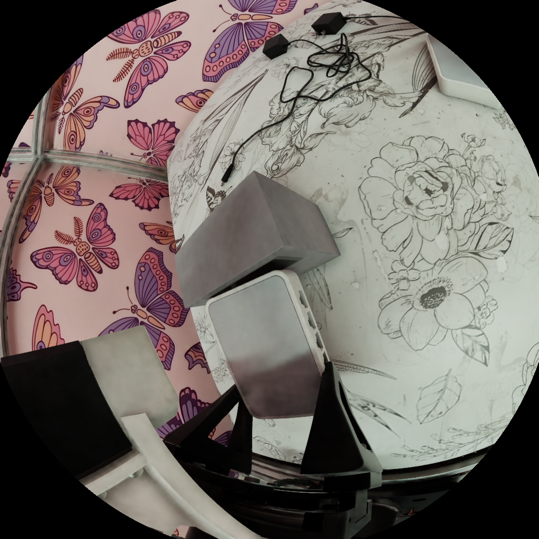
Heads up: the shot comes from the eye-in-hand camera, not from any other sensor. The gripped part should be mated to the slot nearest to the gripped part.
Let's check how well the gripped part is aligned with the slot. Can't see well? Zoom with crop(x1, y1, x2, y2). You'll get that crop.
crop(150, 200, 420, 470)
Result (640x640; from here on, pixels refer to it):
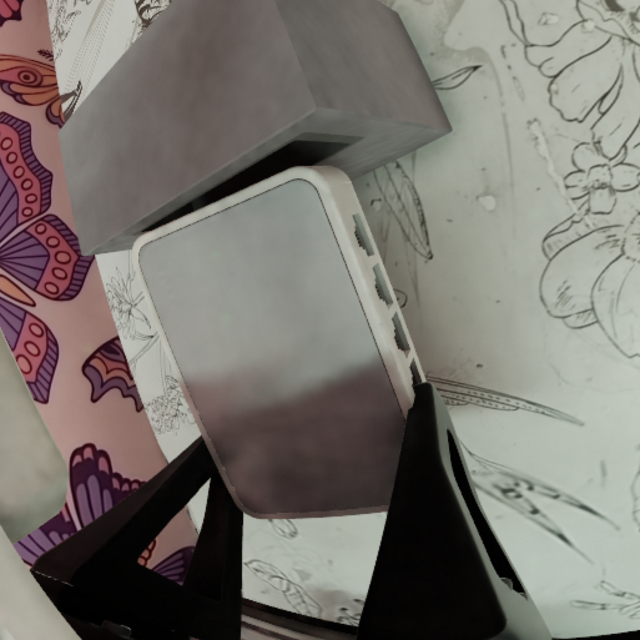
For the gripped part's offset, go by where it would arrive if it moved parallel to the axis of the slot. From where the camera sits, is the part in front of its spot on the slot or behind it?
in front
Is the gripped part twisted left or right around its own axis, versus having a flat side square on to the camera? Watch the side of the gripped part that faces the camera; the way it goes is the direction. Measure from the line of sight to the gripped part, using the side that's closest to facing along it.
Left
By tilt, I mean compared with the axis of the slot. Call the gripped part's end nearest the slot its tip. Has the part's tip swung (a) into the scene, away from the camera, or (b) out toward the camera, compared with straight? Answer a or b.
b
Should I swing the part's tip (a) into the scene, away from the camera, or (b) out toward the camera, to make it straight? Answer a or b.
a
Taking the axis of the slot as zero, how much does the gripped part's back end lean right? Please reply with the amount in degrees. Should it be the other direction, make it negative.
+3
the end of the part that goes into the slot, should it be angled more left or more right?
right
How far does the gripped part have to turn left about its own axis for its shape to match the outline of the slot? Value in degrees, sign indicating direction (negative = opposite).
+14
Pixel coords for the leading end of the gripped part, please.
(227, 202)
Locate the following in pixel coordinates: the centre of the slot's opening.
(235, 192)
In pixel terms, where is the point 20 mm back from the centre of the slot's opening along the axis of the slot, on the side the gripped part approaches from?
(255, 256)
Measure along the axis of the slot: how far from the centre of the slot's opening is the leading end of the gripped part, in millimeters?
3.1 mm
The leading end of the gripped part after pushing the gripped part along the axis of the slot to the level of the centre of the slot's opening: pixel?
(224, 192)
